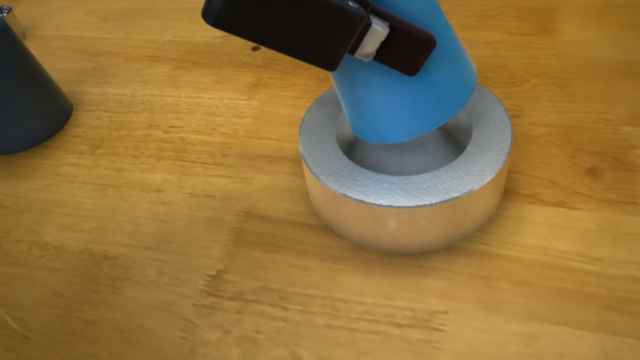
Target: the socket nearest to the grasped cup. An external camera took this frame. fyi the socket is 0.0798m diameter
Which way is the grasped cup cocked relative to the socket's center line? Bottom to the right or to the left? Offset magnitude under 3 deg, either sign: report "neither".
right

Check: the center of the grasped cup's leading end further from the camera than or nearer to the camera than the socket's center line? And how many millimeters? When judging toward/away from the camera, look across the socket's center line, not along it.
further, 9 mm

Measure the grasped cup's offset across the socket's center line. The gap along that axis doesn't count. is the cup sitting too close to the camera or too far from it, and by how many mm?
too far from the camera, 9 mm

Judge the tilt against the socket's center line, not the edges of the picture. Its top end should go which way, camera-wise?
Toward the camera.

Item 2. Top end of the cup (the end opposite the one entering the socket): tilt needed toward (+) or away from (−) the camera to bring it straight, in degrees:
1.8°
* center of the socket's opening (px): (402, 126)
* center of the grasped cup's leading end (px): (410, 95)
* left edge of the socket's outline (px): (335, 128)
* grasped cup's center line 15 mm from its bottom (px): (400, 75)
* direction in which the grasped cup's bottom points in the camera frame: [0.46, 0.65, 0.60]
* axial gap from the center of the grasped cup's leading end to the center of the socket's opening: 15 mm
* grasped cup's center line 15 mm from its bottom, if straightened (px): (410, 74)
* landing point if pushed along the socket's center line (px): (410, 116)
